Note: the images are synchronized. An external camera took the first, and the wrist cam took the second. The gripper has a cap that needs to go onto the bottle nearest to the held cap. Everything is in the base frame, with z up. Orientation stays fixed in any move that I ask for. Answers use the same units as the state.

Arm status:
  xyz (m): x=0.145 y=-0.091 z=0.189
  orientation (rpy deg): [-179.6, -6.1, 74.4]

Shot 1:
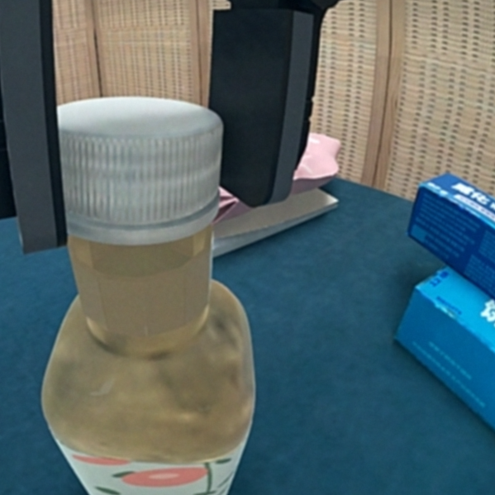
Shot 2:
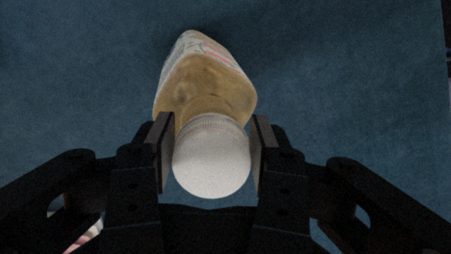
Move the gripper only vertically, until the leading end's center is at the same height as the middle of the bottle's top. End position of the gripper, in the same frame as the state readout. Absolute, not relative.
x=0.145 y=-0.091 z=0.182

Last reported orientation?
[-179.6, -6.1, 74.4]
